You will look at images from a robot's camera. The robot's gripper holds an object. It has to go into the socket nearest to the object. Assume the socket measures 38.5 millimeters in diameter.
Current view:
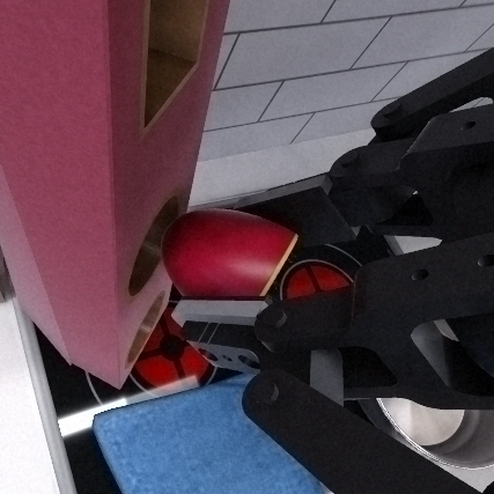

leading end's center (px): (165, 231)
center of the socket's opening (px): (154, 247)
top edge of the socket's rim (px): (177, 196)
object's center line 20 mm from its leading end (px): (215, 258)
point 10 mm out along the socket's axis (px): (180, 258)
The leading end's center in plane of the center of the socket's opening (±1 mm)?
yes
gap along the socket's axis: 0.6 mm
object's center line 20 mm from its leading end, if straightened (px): (217, 253)
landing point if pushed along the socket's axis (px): (164, 230)
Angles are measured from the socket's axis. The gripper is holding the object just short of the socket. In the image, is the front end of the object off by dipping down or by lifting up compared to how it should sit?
up
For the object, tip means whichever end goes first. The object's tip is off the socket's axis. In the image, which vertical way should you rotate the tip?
Down
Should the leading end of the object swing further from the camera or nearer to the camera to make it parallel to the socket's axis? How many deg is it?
2 degrees nearer
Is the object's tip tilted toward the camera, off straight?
No.
